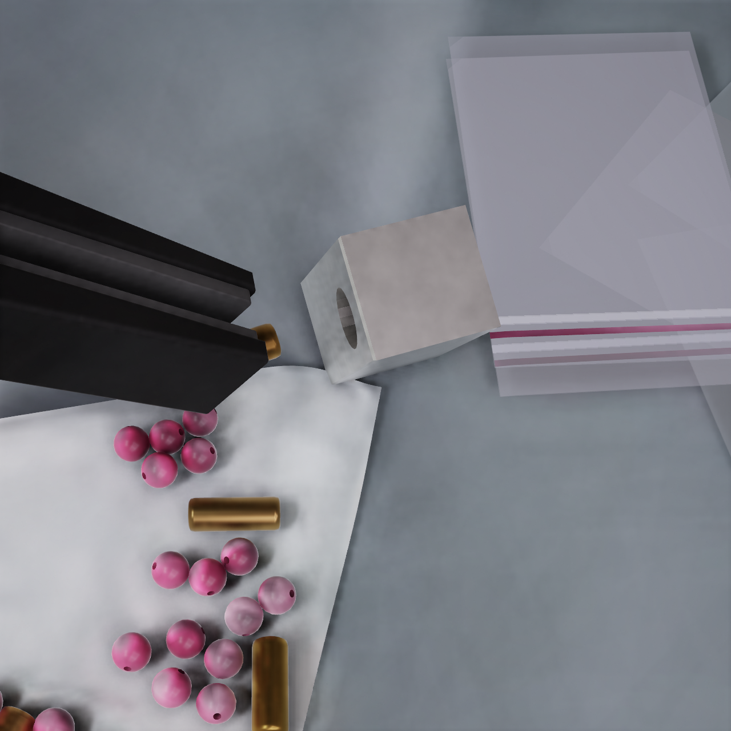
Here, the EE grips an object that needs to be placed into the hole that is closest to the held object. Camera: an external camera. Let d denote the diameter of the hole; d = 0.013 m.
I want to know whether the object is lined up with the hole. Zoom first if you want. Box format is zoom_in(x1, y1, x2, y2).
zoom_in(250, 230, 410, 390)
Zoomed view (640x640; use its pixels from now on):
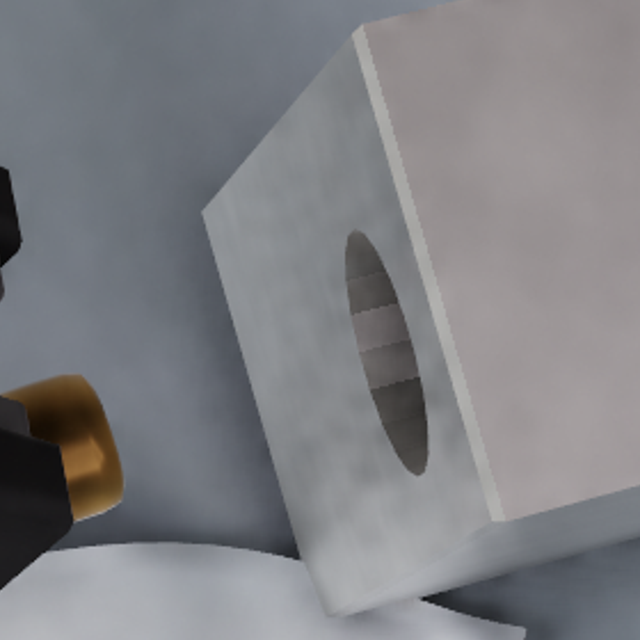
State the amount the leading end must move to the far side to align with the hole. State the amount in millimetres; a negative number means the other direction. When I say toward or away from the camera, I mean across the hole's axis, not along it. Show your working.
Leading end at x=106, y=434, hole at x=386, y=353
Gap along the axis ≈ 15.6 mm
Pushed straight in, it lands at x=399, y=356
Its miss has a component of 12.2 px to the near side
Scale that way ≈ 4.14 px/mm
Offset = 12.2 / 4.14 = 2.9 mm
=> +2.9
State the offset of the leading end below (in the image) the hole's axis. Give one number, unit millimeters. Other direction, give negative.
+0.4
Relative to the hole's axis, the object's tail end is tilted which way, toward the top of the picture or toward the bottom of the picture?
down
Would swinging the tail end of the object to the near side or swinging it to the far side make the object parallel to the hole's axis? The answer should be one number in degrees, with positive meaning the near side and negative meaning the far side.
+3
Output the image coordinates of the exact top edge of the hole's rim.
x=353, y=229
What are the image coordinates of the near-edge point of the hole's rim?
x=413, y=346
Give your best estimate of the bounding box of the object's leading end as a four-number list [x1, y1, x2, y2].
[83, 366, 130, 503]
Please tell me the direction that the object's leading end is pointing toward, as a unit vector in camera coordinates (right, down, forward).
[0.94, -0.31, 0.16]
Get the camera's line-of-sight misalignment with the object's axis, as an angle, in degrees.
84
